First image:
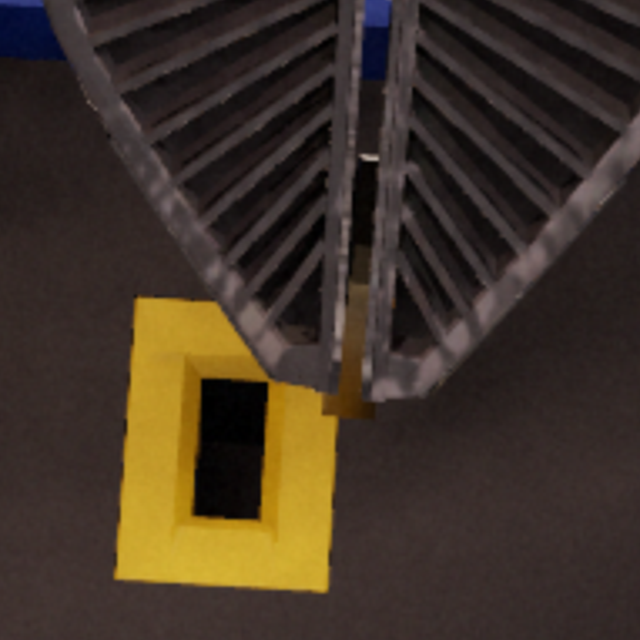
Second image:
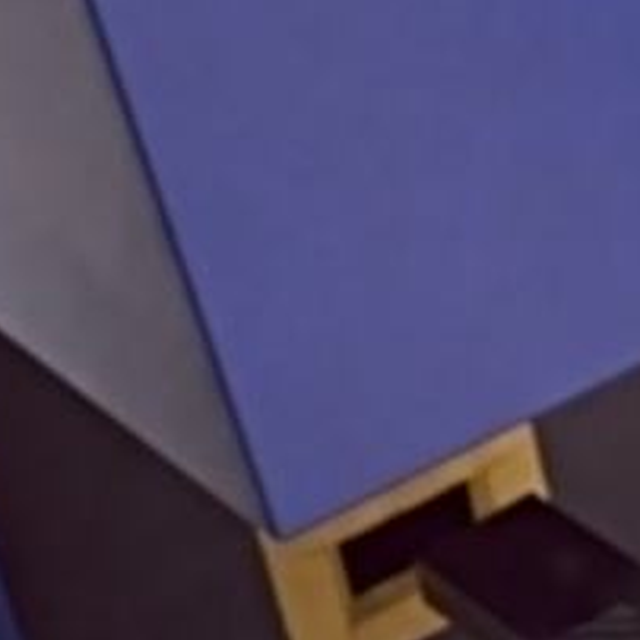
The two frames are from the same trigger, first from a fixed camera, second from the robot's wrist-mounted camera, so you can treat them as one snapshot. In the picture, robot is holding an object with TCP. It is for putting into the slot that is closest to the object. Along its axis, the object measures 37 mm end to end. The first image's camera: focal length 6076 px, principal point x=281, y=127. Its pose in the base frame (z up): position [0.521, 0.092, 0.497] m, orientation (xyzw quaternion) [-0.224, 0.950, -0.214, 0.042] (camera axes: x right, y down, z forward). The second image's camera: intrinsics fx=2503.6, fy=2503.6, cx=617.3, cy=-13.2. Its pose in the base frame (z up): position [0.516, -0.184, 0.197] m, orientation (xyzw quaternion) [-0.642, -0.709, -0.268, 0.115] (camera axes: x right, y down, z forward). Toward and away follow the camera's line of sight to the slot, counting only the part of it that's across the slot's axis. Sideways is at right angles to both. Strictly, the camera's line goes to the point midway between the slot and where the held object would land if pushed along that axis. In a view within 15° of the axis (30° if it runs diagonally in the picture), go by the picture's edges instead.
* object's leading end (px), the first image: x=353, y=351
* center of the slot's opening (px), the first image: x=230, y=442
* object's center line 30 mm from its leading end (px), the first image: x=364, y=233
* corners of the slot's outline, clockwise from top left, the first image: x=191, y=359, x=281, y=365, x=270, y=525, x=179, y=519
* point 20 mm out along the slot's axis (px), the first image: x=232, y=349
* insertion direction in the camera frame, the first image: [-0.02, 0.43, 0.90]
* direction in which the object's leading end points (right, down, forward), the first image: [-0.02, 0.34, 0.94]
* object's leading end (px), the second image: x=477, y=546
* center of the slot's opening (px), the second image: x=417, y=546
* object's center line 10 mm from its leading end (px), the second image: x=549, y=595
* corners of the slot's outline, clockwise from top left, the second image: x=331, y=546, x=481, y=472, x=499, y=546, x=352, y=621
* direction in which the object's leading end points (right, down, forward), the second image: [-0.58, -0.19, 0.79]
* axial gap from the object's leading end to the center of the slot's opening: 18.2 mm
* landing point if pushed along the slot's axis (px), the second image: x=378, y=456
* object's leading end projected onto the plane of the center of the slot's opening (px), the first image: x=348, y=435
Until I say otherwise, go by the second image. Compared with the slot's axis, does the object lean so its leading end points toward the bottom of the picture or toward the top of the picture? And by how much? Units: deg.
down, 5°
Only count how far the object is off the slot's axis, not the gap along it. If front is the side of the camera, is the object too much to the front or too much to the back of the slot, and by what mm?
Too much to the front, 9.4 mm.
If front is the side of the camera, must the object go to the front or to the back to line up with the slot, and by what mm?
To the back, 9.4 mm.
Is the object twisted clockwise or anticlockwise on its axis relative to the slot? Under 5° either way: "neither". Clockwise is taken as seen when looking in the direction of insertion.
neither
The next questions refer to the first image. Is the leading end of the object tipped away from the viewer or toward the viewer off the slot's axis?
away
